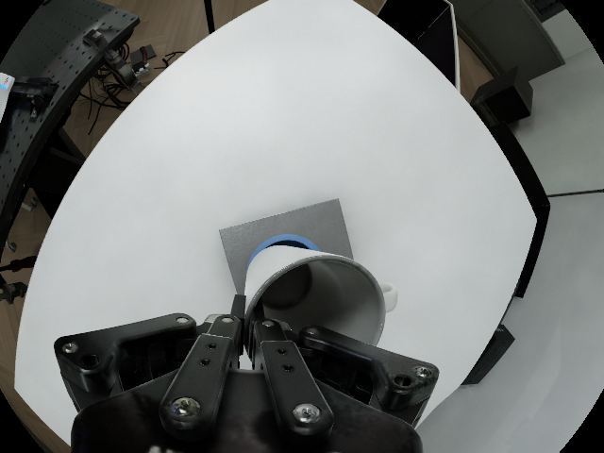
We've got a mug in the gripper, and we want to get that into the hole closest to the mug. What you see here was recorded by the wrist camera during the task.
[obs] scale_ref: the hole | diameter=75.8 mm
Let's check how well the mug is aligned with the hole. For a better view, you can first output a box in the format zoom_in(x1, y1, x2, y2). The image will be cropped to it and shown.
zoom_in(220, 200, 360, 340)
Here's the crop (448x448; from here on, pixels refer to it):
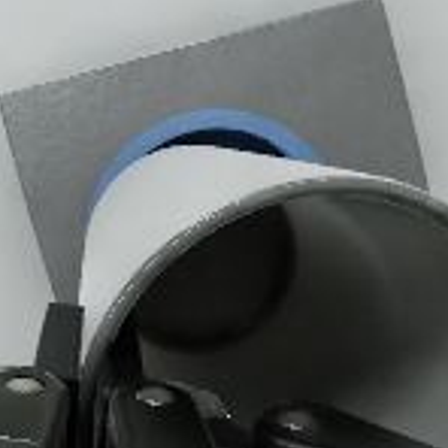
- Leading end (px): (192, 250)
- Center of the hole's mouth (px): (218, 241)
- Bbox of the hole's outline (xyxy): [104, 128, 327, 347]
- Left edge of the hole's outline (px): (104, 243)
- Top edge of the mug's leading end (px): (192, 144)
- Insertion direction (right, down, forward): [-0.19, 0.02, 0.98]
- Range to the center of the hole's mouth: 25.5 cm
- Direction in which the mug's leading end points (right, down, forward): [-0.26, -0.02, 0.96]
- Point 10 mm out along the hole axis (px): (222, 246)
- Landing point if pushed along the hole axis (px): (191, 247)
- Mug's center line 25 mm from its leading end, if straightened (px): (200, 266)
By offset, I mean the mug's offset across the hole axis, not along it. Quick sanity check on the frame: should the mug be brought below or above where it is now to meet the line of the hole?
Above
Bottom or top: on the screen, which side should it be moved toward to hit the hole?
top
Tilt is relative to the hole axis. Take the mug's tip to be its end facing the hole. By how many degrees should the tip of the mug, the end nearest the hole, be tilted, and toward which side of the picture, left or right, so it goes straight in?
4° to the right
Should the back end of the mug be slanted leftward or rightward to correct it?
It should be slanted leftward.
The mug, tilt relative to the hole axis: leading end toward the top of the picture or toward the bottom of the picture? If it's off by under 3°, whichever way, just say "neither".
neither
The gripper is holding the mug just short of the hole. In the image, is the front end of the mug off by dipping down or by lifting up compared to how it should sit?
up
